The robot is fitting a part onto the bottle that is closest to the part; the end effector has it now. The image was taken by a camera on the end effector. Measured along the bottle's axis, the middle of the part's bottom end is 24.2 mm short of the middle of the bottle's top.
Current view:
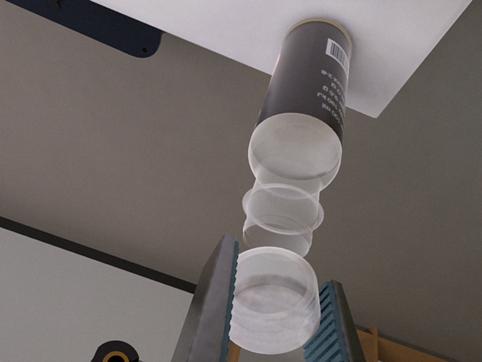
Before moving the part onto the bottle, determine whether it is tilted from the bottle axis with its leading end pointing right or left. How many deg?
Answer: Left, 9 deg

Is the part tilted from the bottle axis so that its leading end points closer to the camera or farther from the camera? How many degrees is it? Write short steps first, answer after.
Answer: If it were straight, the part would be seen about 65° from end-on
It's seen about 41° from end-on
Its tail end leans 65 - 41 = 24° closer to the camera, so its leading end points farther from the camera
=> Farther, 24 deg
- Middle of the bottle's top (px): (276, 238)
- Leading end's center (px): (268, 284)
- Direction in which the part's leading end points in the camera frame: [0.05, -0.42, 0.91]
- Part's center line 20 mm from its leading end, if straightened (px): (259, 330)
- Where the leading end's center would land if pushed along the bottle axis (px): (277, 238)
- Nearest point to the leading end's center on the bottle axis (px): (267, 284)
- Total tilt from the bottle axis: 27 deg
